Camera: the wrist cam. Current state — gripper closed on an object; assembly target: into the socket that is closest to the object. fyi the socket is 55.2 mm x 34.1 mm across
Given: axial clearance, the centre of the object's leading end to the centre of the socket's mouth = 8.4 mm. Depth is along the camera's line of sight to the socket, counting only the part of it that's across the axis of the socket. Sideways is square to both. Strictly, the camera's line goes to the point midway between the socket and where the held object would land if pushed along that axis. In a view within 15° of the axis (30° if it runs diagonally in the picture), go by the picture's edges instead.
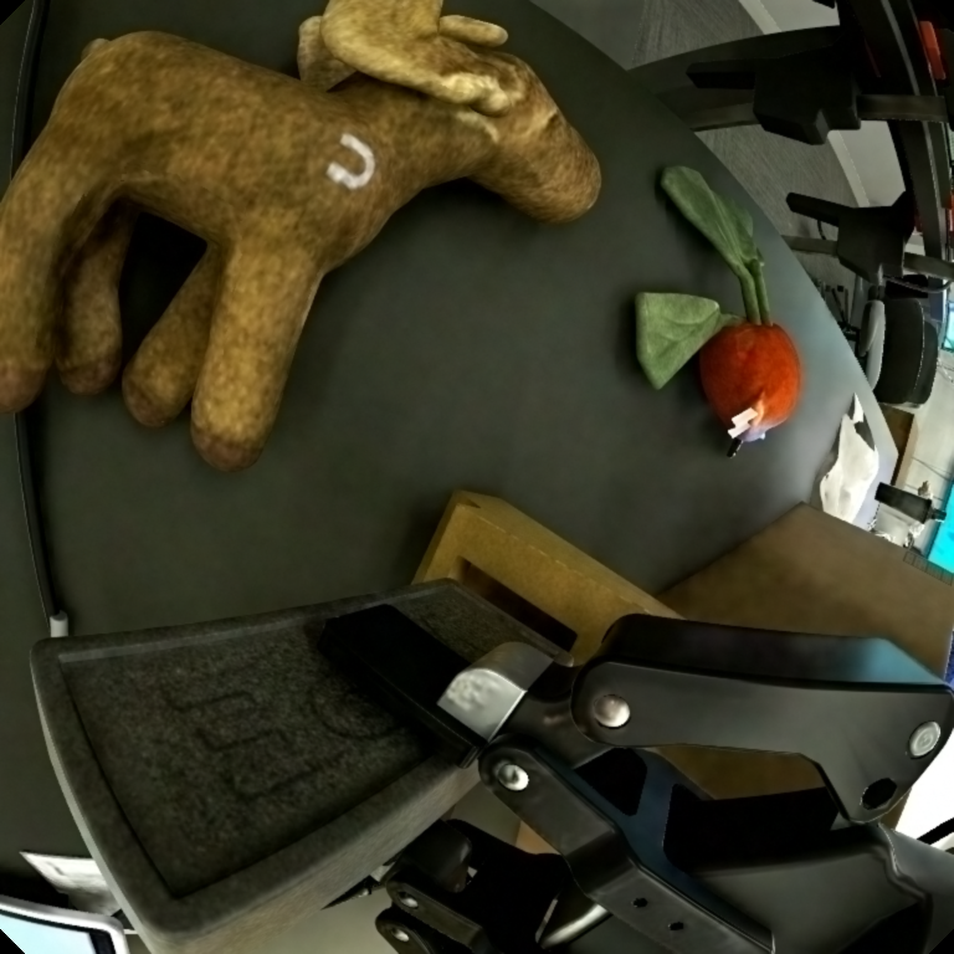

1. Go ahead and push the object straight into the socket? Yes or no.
No. Tilt the object's back end 9 degrees up in the image and 3 degrees away from the camera, pivoting on its leading end. Move the object 6.0 mm up in the image and 4.1 mm away from the camera. Then guide it straight in.
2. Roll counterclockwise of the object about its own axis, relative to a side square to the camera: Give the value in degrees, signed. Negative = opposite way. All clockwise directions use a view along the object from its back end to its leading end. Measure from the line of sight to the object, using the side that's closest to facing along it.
30
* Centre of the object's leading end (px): (493, 649)
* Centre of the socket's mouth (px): (493, 632)
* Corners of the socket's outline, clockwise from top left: (457, 553), (580, 631), (532, 714), (423, 629)
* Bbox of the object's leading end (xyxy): [423, 576, 577, 721]
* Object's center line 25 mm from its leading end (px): (453, 672)
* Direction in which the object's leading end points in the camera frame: [0.49, 0.07, 0.87]
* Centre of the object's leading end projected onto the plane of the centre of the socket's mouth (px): (506, 646)
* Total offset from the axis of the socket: 7.3 mm
